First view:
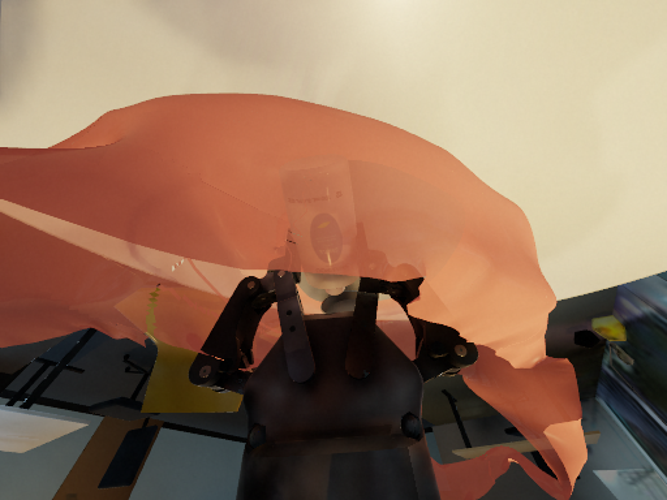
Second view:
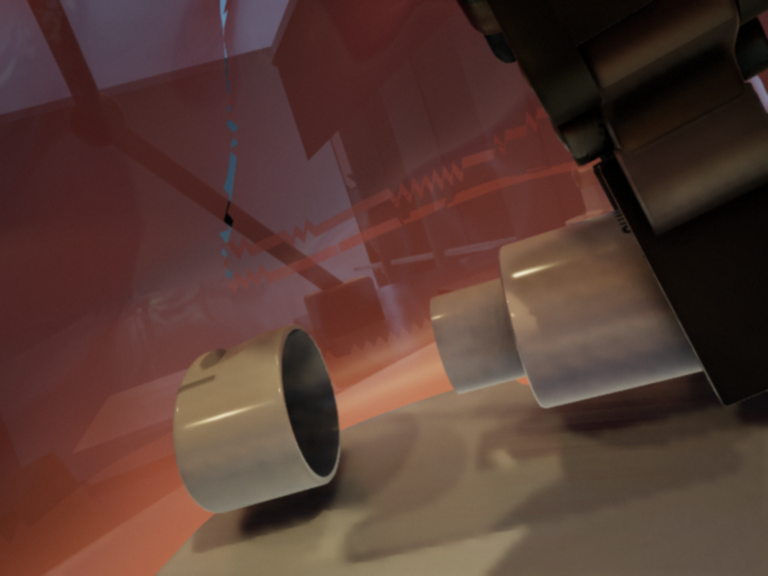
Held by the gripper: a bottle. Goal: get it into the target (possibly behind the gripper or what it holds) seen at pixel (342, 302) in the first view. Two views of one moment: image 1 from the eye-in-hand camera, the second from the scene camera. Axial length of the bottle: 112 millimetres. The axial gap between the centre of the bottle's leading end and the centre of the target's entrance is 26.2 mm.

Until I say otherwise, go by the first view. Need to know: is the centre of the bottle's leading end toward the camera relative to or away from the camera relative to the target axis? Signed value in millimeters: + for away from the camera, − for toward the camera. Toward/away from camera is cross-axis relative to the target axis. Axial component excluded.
-2
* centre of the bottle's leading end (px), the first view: (335, 287)
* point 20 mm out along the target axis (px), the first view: (336, 289)
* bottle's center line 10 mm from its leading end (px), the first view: (333, 279)
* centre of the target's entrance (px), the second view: (313, 398)
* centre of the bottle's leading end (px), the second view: (446, 345)
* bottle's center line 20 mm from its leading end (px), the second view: (555, 314)
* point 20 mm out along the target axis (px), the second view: (417, 366)
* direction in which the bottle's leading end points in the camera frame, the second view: [-0.93, 0.28, 0.23]
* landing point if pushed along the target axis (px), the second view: (309, 387)
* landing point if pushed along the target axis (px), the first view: (342, 304)

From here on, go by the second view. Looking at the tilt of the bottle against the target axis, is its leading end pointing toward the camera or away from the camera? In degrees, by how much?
away, 9°

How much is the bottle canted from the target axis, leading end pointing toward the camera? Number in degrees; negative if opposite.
-9

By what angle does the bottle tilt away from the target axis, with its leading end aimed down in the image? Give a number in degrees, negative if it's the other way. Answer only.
-2

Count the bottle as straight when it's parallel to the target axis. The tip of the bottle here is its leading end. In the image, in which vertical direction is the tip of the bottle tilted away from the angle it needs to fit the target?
Up
